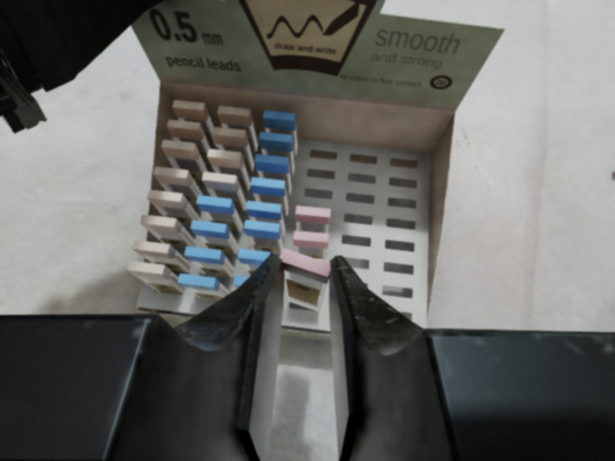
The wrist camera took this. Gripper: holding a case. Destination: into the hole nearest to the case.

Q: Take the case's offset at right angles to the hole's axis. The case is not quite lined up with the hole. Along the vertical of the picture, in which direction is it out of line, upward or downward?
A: Downward
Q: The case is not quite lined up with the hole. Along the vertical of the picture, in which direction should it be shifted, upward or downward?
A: Upward
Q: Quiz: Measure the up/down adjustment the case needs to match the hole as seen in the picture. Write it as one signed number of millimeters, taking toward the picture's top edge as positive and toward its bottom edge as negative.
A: +3.2 mm
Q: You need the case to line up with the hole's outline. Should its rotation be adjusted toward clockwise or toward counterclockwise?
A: It should be adjusted toward counterclockwise.
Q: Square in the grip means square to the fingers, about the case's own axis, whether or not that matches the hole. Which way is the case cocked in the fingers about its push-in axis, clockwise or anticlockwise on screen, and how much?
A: clockwise, 18°
